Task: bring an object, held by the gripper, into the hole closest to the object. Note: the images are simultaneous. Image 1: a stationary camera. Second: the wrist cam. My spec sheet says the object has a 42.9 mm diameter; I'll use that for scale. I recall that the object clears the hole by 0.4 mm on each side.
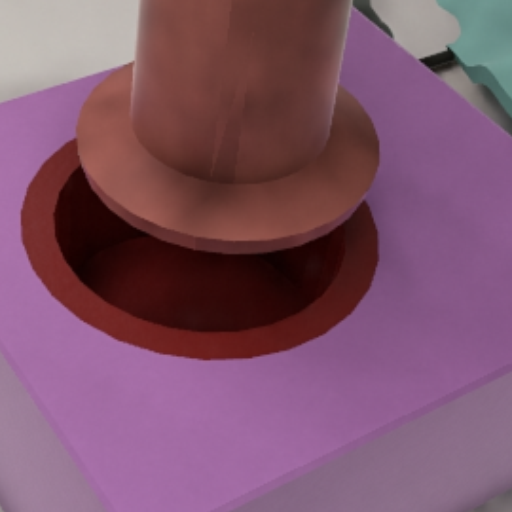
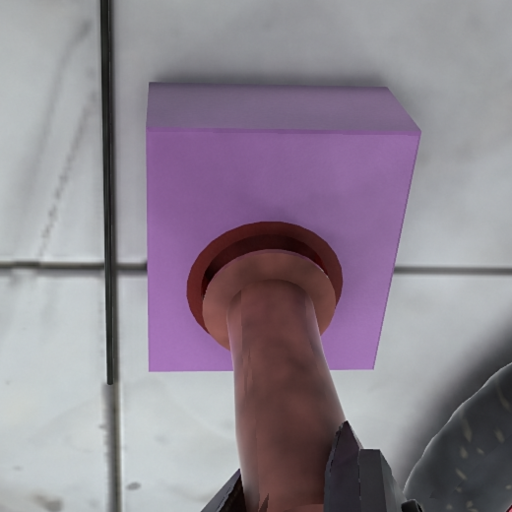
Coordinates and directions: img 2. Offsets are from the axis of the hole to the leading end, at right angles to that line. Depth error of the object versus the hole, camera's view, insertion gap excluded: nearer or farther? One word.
nearer
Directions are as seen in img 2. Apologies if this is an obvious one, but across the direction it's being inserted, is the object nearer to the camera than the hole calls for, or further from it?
nearer
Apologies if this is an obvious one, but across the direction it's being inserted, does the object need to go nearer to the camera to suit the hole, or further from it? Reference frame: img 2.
further
